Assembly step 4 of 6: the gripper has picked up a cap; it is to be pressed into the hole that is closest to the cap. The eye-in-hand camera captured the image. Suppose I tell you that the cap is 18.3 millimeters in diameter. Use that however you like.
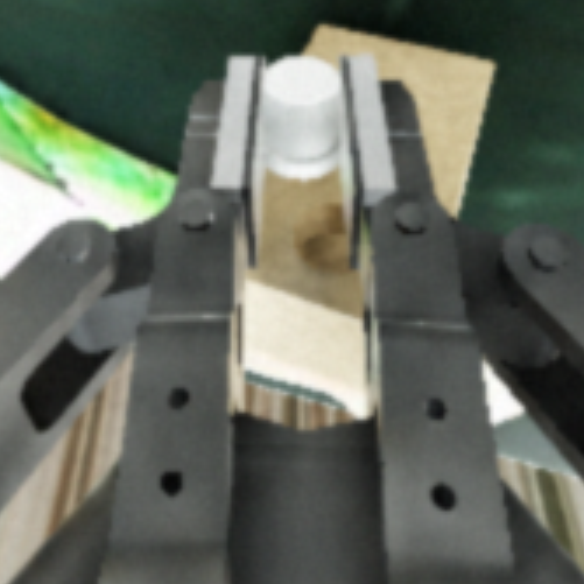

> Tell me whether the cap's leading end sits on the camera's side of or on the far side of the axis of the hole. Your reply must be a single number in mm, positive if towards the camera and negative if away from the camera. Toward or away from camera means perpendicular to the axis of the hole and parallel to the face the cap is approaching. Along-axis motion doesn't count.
-2.2
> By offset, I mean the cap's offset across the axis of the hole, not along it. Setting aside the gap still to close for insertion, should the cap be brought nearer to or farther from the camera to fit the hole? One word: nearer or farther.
nearer
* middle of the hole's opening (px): (335, 237)
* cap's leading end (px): (300, 147)
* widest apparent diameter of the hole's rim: 88 px
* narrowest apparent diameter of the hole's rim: 71 px
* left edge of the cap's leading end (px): (256, 144)
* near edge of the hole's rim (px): (335, 274)
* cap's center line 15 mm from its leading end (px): (301, 93)
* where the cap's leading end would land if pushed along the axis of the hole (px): (298, 226)
